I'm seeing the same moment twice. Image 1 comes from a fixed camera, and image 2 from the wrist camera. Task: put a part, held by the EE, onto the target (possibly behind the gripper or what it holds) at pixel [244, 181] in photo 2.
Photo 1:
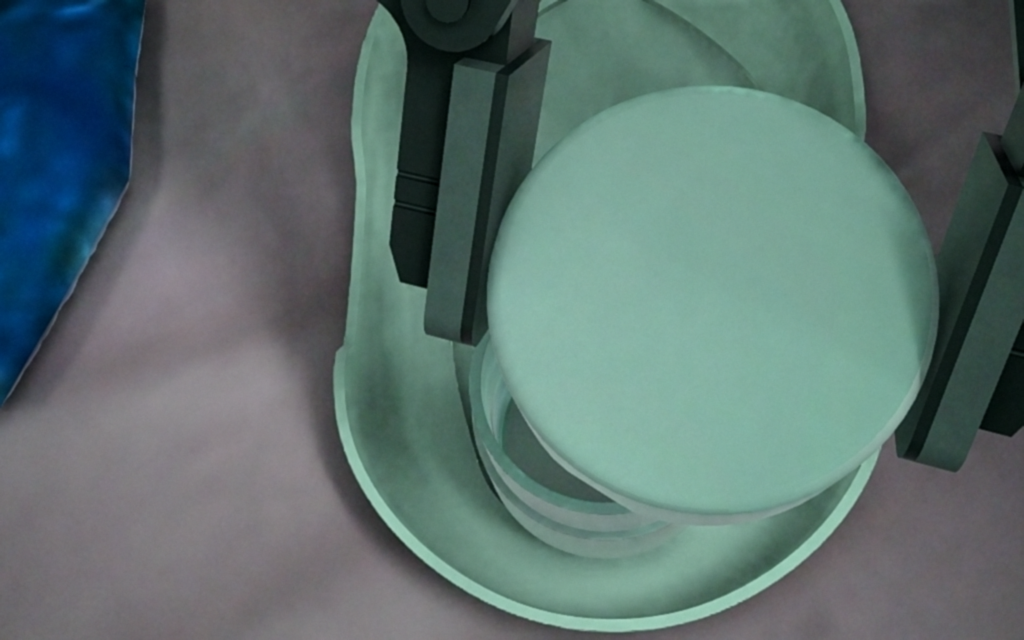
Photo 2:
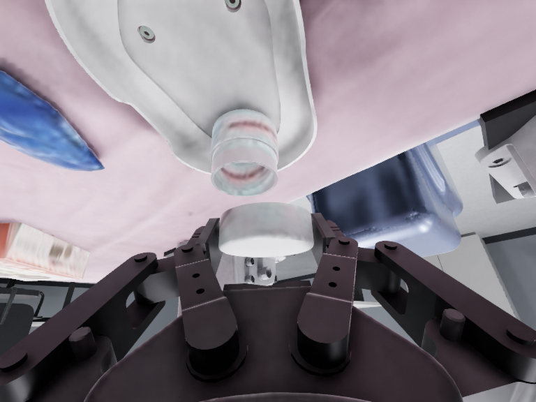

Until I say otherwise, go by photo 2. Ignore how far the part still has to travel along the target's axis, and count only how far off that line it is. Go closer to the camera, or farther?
Farther.
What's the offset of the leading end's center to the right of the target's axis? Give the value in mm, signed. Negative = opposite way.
+13.0
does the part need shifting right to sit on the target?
no
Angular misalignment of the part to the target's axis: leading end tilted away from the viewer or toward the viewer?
Toward
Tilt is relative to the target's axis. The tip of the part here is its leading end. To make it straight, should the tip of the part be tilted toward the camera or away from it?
The tip should be tilted 5° away from the camera.
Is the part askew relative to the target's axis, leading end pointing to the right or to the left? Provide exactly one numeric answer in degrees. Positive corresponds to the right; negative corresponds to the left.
0
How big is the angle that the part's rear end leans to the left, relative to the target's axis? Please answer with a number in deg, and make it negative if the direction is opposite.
0
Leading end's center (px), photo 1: (700, 324)
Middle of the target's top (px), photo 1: (604, 378)
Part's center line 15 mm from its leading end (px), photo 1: (706, 294)
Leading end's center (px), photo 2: (265, 218)
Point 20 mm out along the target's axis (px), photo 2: (244, 207)
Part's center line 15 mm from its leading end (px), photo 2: (266, 242)
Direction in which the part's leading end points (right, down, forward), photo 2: [-0.03, -0.92, 0.38]
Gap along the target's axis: 29.5 mm
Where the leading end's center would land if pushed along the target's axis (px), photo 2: (263, 178)
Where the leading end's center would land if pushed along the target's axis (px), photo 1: (685, 383)
